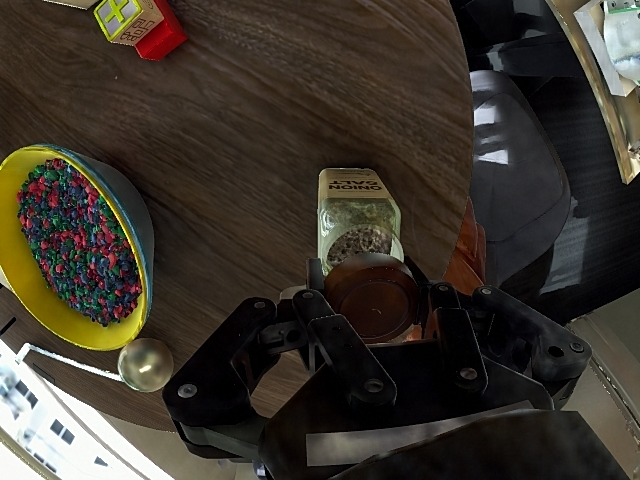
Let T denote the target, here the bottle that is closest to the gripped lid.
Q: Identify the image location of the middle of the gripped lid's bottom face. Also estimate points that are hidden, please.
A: (368, 294)
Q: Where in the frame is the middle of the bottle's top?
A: (363, 262)
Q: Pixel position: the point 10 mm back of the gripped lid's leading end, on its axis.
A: (372, 307)
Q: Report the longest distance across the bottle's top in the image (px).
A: 82 px
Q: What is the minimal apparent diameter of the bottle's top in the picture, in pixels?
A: 71 px
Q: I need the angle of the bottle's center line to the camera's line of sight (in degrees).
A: 30 degrees
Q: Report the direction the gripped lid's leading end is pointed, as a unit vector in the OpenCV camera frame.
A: [-0.05, -0.44, 0.90]
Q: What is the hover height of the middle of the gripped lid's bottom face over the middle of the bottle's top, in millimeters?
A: 7.3 mm
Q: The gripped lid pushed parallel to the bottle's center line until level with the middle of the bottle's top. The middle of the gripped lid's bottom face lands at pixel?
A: (366, 285)
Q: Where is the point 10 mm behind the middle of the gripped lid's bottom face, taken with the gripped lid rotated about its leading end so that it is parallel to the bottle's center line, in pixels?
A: (370, 307)
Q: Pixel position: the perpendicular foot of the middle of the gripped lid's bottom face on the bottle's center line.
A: (365, 270)
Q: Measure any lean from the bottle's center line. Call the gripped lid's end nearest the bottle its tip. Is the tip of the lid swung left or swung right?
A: It's swung left.
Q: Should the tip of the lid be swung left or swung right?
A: It should be swung right.
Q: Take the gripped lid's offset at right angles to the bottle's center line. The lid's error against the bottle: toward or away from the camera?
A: Away
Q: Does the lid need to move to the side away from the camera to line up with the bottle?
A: No
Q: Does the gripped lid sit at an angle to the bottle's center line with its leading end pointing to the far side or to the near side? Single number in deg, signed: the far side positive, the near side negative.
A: -1
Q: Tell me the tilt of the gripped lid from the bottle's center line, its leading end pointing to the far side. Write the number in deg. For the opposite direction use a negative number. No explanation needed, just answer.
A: -1
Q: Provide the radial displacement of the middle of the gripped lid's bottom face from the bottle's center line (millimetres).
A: 13.5 mm
